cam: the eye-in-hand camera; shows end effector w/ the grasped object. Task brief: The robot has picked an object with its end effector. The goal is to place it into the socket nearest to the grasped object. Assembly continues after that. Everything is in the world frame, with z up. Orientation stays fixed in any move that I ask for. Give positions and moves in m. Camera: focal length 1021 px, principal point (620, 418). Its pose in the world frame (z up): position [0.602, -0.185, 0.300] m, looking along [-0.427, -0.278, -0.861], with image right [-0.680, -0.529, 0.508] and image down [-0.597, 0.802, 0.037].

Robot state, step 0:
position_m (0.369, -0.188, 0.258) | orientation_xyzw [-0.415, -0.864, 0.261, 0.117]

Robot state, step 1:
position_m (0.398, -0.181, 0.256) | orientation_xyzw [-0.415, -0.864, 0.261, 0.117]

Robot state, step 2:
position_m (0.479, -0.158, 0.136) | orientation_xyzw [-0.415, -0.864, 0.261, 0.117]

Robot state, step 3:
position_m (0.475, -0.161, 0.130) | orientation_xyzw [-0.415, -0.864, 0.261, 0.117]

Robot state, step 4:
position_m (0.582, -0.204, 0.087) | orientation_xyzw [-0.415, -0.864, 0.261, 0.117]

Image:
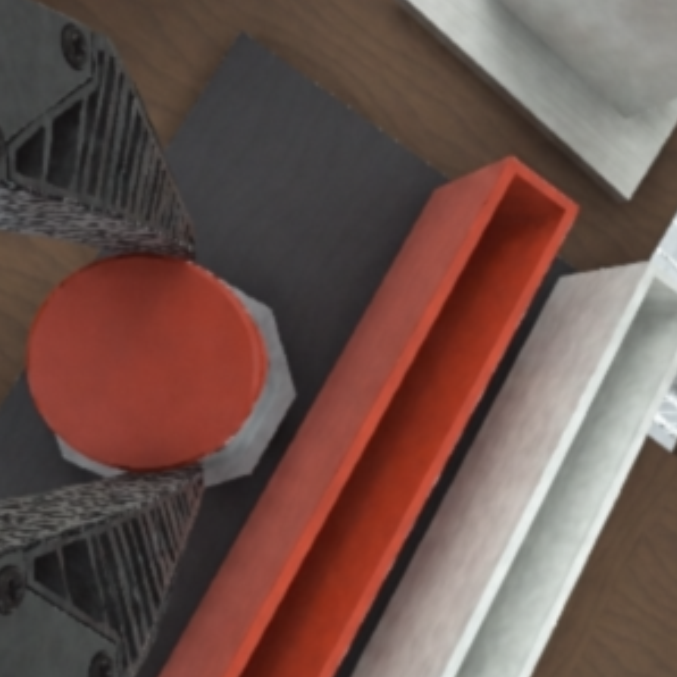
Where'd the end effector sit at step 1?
(0.398, -0.181, 0.256)

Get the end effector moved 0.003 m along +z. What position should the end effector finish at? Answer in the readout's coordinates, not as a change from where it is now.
(0.582, -0.204, 0.090)

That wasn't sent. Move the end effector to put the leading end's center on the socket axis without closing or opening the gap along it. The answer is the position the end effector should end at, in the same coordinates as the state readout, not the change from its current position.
(0.579, -0.201, 0.087)
